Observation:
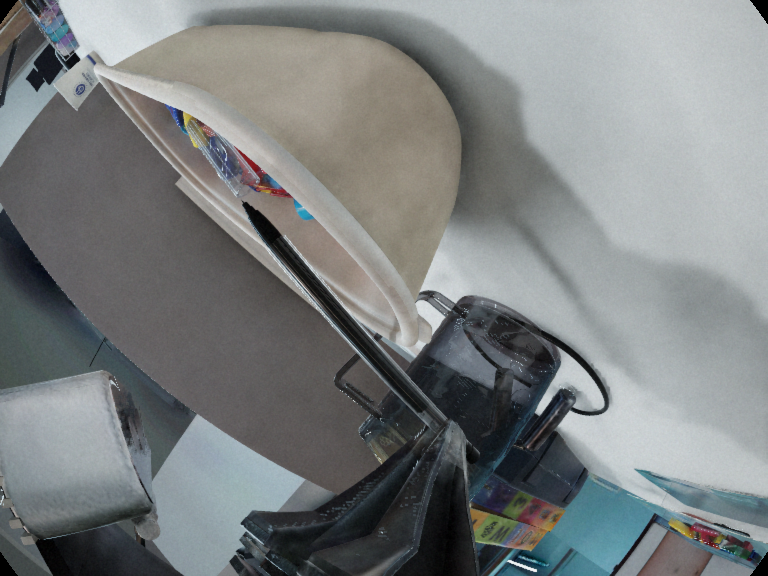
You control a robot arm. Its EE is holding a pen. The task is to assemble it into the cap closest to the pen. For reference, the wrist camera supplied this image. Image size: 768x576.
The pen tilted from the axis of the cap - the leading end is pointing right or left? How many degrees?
1° left
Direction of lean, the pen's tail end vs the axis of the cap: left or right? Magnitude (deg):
1° right
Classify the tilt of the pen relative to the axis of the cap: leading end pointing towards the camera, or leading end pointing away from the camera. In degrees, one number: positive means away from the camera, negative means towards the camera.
0
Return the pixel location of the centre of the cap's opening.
[248, 188]
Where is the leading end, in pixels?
[241, 199]
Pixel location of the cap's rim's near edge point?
[246, 184]
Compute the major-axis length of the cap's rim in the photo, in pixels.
24
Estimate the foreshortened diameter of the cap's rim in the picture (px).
8
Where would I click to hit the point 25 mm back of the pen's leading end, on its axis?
[285, 254]
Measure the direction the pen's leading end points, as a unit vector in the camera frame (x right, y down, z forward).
[-0.63, -0.75, -0.17]
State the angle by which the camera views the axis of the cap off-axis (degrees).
70
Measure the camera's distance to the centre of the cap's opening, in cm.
11.5 cm
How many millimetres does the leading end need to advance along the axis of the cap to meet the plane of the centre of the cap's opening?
2 mm
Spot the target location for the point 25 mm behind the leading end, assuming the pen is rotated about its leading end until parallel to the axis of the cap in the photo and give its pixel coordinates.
[285, 254]
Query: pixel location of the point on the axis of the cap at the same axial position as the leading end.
[250, 191]
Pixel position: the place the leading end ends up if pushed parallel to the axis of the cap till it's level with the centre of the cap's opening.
[238, 196]
